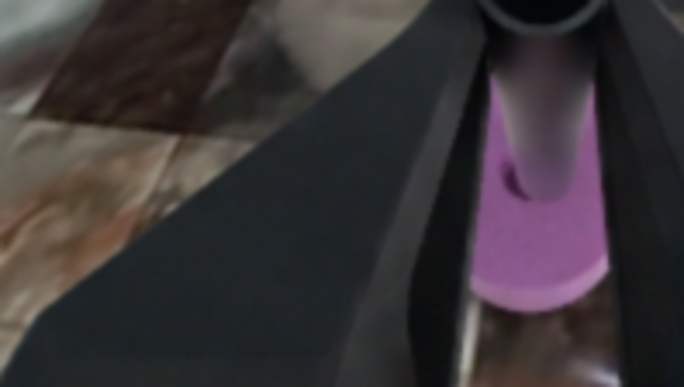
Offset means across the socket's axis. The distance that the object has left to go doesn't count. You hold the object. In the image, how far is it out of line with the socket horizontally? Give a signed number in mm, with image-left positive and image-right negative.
-4.6 mm
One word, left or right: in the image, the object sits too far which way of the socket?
right
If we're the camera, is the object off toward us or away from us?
toward us
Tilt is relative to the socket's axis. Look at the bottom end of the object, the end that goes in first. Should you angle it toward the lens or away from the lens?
toward
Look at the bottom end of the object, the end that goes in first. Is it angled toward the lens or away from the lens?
away
